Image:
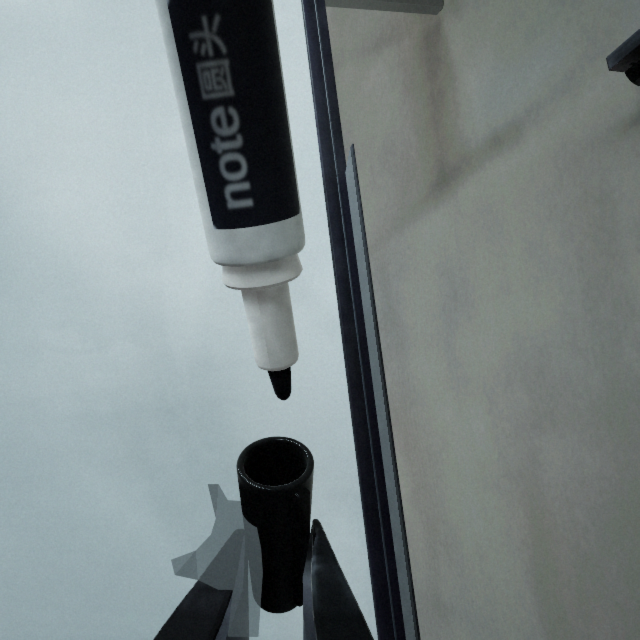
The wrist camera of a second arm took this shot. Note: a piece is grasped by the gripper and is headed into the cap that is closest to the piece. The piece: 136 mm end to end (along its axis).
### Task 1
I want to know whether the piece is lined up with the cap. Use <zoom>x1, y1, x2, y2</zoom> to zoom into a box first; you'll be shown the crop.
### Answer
<zoom>110, 220, 450, 560</zoom>
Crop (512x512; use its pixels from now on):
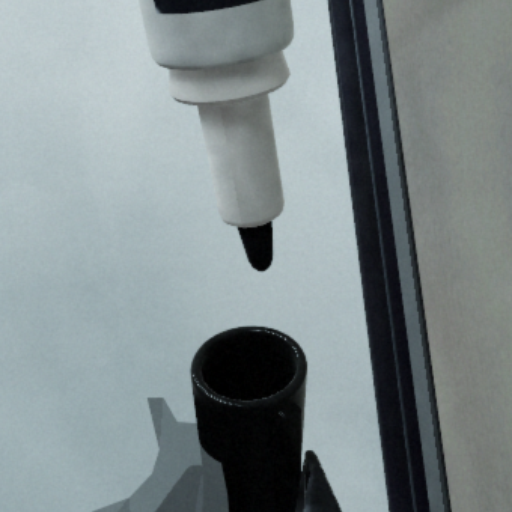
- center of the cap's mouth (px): (249, 363)
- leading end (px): (262, 270)
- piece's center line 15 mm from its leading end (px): (241, 150)
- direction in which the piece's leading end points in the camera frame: [0.12, 0.92, 0.38]
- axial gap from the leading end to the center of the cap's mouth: 13.6 mm
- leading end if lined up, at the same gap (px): (247, 273)
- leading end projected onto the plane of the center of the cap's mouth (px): (263, 359)
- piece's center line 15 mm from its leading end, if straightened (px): (261, 155)
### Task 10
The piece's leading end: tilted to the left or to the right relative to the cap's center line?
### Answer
right
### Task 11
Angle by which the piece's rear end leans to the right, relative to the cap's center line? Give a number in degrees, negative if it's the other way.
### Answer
-8
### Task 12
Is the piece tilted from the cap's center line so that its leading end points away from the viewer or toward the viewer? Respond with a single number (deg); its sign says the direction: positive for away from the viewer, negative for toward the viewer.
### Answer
-6
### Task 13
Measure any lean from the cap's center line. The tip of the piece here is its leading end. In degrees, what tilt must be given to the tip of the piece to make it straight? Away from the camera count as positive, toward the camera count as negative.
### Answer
+6°
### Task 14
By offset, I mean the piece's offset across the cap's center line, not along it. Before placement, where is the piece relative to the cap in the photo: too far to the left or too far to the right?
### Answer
It's too far to the right.
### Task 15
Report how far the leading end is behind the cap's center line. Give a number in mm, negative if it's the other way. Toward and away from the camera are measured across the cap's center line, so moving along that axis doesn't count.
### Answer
0.5
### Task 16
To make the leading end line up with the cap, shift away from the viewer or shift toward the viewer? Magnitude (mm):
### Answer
0.5 mm toward
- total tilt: 10°
